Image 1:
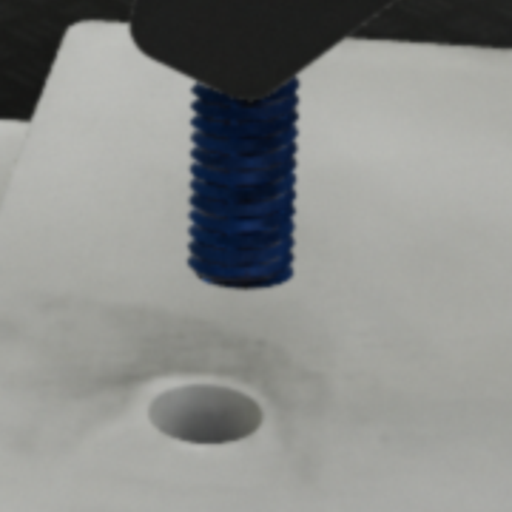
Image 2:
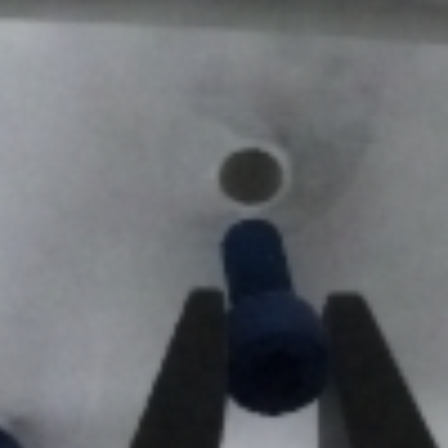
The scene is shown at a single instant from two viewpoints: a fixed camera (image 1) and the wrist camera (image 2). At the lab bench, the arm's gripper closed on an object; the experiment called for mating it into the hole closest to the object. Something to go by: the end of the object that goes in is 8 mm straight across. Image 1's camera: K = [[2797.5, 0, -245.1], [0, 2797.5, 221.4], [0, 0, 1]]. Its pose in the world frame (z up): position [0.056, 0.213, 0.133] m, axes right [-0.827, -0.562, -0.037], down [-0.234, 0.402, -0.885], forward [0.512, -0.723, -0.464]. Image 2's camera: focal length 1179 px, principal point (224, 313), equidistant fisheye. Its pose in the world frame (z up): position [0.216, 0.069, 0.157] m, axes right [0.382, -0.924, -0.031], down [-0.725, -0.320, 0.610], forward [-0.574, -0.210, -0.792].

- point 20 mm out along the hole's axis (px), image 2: (248, 259)
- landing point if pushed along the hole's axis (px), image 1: (233, 413)
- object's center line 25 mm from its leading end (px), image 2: (274, 359)
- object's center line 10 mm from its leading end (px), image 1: (243, 148)
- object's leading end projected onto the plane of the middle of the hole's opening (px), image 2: (252, 190)
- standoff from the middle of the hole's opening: 12.9 mm
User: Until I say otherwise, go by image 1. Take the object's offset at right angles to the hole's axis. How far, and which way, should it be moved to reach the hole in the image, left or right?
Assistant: 2.2 mm left
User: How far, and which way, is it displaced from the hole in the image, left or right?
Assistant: 2.2 mm right
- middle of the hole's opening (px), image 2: (250, 177)
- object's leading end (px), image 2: (250, 242)
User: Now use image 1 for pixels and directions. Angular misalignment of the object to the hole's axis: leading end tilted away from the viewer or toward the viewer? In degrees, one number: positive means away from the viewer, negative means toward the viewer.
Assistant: -7
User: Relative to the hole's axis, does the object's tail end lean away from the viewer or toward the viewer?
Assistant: away
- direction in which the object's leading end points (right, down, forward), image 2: [-0.09, -0.59, 0.80]
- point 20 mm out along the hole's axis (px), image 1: (214, 188)
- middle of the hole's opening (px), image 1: (204, 412)
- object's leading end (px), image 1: (240, 270)
